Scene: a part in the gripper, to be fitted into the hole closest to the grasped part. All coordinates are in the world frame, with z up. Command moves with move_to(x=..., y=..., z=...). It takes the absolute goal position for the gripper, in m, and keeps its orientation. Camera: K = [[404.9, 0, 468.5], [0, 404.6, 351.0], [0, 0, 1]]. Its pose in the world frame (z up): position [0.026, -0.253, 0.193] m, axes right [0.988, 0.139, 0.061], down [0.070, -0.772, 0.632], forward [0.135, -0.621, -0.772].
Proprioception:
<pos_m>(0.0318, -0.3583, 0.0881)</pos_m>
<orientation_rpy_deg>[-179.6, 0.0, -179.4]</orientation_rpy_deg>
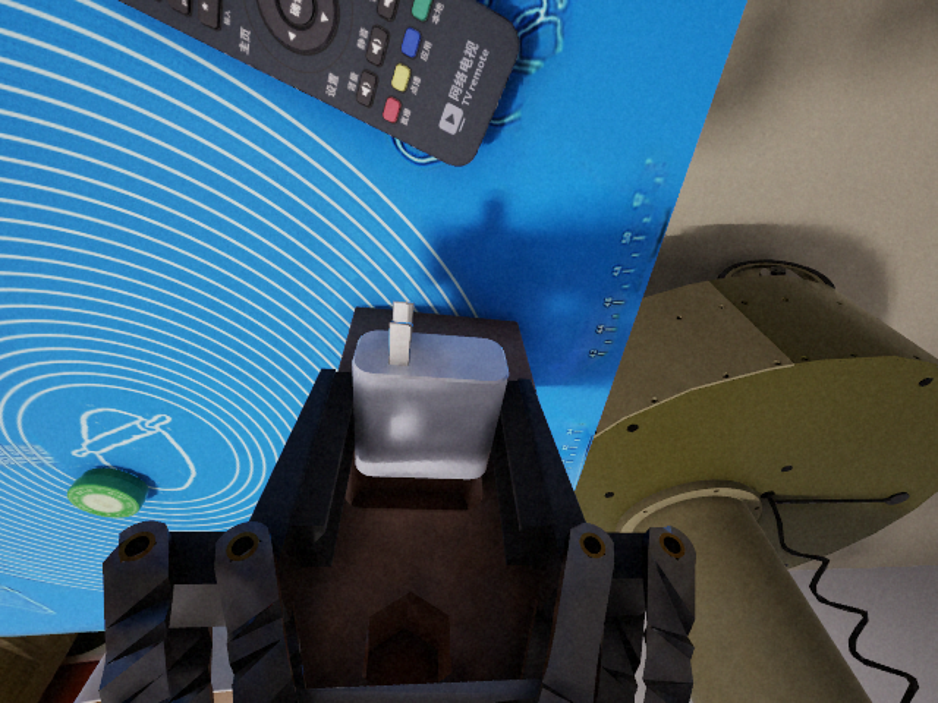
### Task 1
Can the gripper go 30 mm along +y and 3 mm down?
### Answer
move_to(x=0.0318, y=-0.3283, z=0.0851)

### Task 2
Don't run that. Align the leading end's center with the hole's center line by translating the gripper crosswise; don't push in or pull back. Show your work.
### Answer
Now at (0.0318, -0.3583, 0.0881)
Move by (-0.0022, 0.0000, 0.0099)
x: 0.0318 - 0.0022 = 0.0296
y: -0.3583 + 0.0000 = -0.3583
z: 0.0881 + 0.0099 = 0.0980
Answer: move_to(x=0.0296, y=-0.3583, z=0.0980)
